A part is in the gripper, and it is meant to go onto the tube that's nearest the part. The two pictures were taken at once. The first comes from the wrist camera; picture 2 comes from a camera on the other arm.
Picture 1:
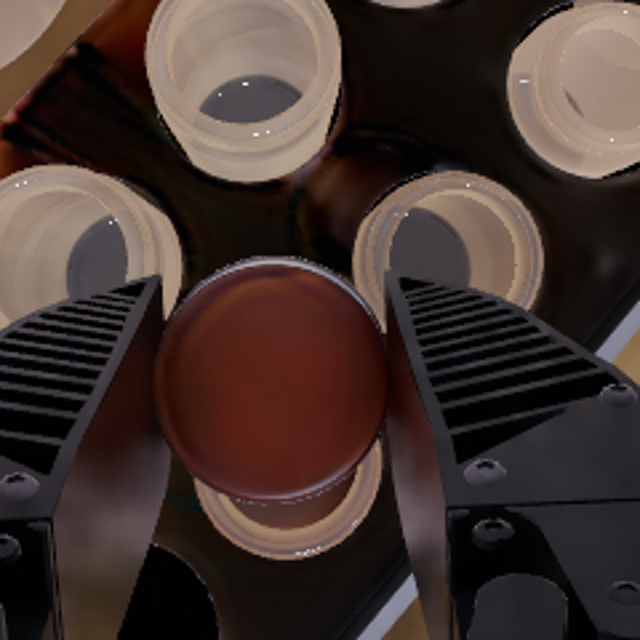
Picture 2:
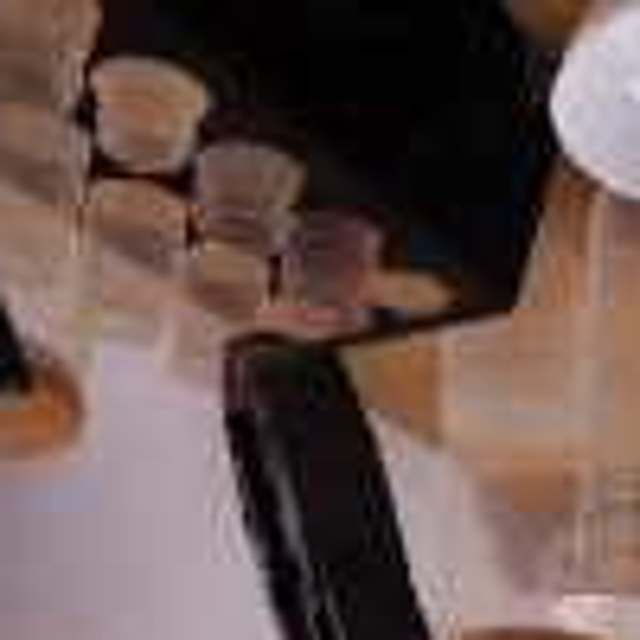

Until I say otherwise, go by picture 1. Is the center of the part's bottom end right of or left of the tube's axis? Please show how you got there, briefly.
Leading end at (274, 371), tube at (288, 466)
Gap along the axis ≈ 13.6 mm
Pushed straight on, it lands at (275, 366)
Its miss has a component of 13.8 px left
Scale that way ≈ 7.01 px/mm
Offset = 13.8 / 7.01 = 2.0 mm
Answer: Left

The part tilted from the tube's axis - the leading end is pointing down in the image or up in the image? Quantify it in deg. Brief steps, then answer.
Leading end at (274, 371)
10 mm back along its center line: (272, 379)
If it were straight, that would be at (274, 375)
The difference has a component of 4.7 px down in the image
At about 7.97 px/mm, that's 4.7 / 7.97 = 0.6 mm
Its back end leans asin(0.6 / 10) = 3° that way, so its leading end points up in the image
Answer: Up, 3 degrees

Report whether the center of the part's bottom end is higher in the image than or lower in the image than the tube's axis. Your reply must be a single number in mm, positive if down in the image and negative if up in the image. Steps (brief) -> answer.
Leading end at (274, 371), tube at (288, 466)
Gap along the axis ≈ 13.6 mm
Pushed straight on, it lands at (275, 366)
Its miss has a component of 100.3 px up in the image
Scale that way ≈ 7.11 px/mm
Offset = 100.3 / 7.11 = 14.1 mm
Answer: -14.1
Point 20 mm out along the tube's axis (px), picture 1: (288, 484)
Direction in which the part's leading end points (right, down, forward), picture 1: [-0.06, 0.06, 1.00]
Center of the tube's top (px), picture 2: (323, 318)
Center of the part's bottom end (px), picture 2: (272, 353)
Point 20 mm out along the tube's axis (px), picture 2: (317, 379)
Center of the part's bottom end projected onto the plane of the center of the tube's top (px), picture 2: (276, 312)
